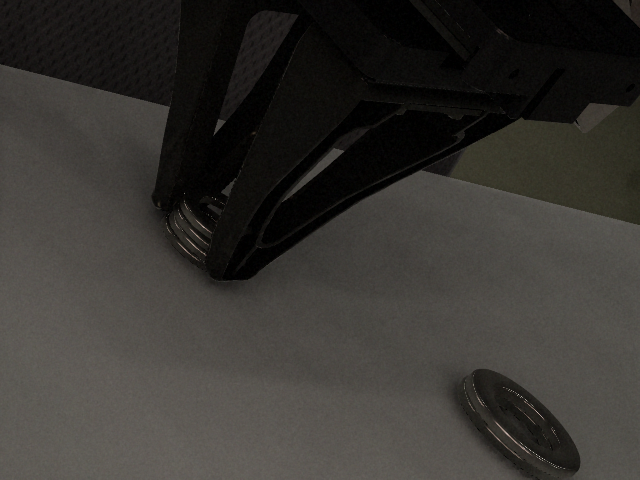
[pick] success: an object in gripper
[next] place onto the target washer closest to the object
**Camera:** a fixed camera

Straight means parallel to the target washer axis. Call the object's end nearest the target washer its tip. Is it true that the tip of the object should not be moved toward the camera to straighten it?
No
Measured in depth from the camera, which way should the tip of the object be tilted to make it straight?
Toward the camera
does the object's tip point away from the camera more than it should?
yes
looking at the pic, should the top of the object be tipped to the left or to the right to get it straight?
right
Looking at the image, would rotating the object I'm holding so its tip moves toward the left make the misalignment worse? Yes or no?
No
